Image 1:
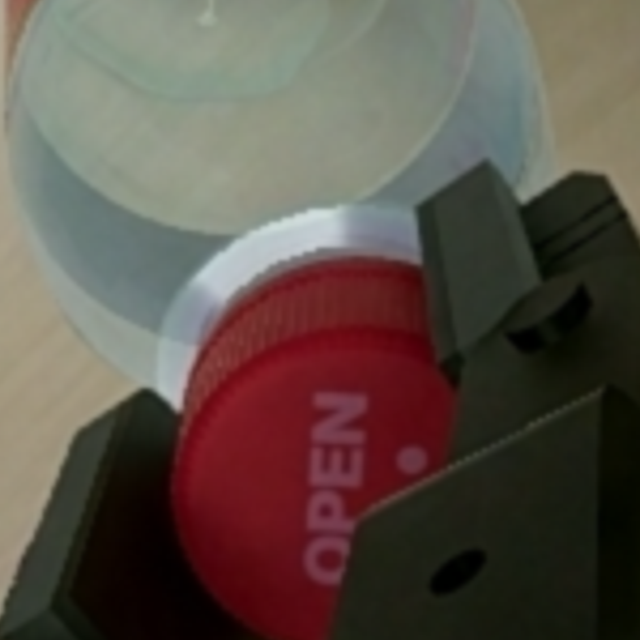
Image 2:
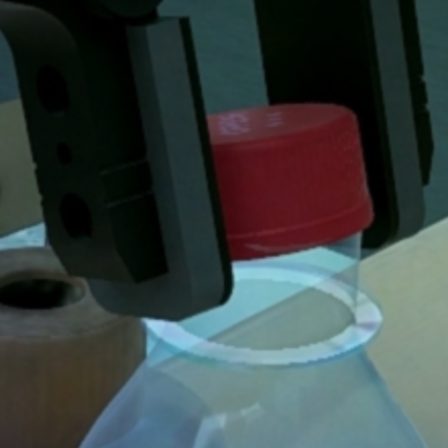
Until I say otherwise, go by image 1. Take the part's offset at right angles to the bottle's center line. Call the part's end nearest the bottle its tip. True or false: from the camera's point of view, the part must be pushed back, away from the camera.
True

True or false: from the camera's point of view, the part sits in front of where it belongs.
True

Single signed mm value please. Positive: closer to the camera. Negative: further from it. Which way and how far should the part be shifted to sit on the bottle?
-1.6

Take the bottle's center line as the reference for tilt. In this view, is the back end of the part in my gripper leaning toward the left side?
Yes

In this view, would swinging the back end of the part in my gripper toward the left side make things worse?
Yes

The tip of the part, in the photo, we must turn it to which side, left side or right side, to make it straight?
left

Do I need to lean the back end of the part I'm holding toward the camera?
No.

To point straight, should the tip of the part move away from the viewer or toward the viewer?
toward
